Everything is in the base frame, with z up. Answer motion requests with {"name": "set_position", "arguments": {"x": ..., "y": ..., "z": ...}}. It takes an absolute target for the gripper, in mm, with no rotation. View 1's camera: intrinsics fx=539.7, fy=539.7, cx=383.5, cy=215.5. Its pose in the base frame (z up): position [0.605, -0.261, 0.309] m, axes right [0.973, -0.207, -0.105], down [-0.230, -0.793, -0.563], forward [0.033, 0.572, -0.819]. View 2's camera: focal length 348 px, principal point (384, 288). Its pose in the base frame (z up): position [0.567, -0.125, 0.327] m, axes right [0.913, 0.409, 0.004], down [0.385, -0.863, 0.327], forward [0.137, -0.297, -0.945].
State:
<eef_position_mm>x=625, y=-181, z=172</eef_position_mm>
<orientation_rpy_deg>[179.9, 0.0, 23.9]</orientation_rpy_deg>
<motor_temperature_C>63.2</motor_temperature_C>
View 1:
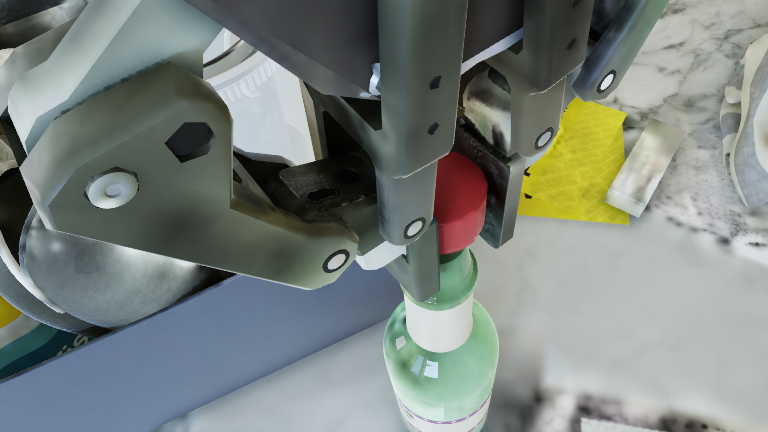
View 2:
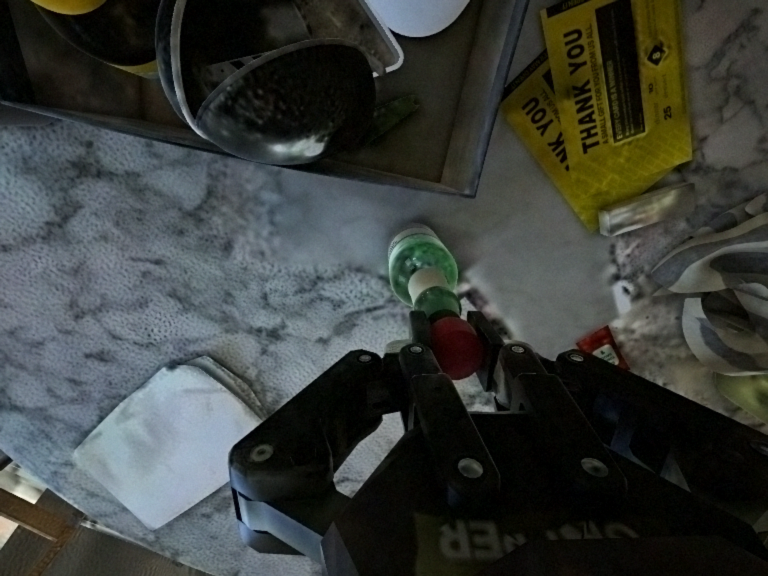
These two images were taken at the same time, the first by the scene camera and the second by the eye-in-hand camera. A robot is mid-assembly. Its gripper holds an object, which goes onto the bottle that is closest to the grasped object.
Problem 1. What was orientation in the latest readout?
[179.9, 0.0, 23.9]
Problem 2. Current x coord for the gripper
625 mm
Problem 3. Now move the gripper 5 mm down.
{"name": "set_position", "arguments": {"x": 625, "y": -181, "z": 167}}
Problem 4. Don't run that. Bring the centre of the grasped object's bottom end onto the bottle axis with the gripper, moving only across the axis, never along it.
{"name": "set_position", "arguments": {"x": 623, "y": -180, "z": 172}}
